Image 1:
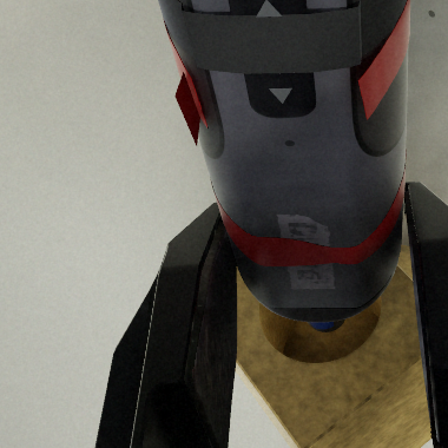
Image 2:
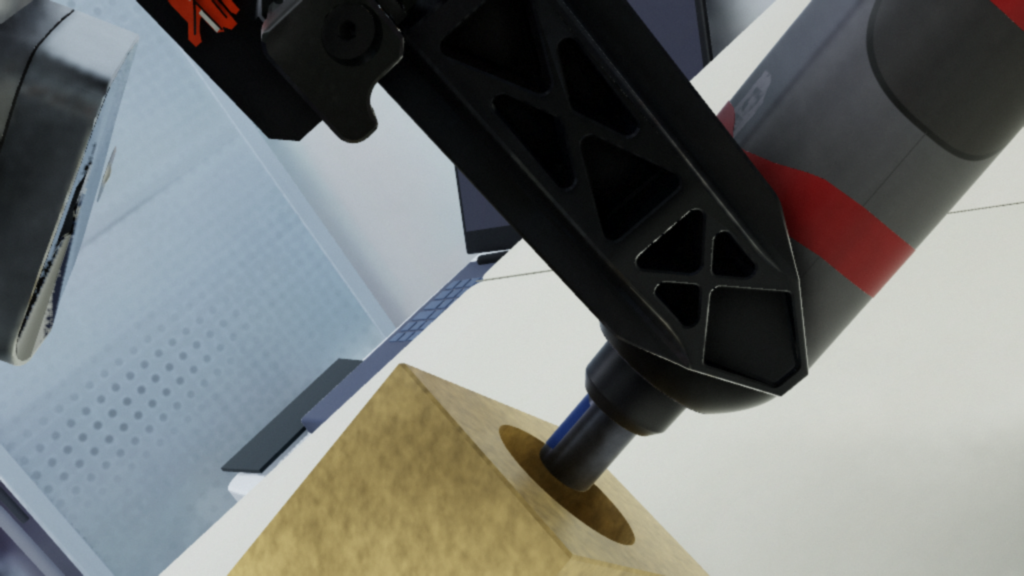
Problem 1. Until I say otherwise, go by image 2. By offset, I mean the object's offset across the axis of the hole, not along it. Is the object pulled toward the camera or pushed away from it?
pulled

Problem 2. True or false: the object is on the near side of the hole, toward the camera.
True

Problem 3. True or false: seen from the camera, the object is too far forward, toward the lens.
True

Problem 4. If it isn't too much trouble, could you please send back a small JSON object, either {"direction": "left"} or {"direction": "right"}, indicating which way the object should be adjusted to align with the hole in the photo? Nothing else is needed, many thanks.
{"direction": "right"}

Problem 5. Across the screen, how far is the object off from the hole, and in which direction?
1.9 mm to the left

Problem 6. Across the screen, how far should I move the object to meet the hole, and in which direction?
1.9 mm to the right

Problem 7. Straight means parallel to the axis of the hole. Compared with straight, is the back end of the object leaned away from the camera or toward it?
Toward the camera
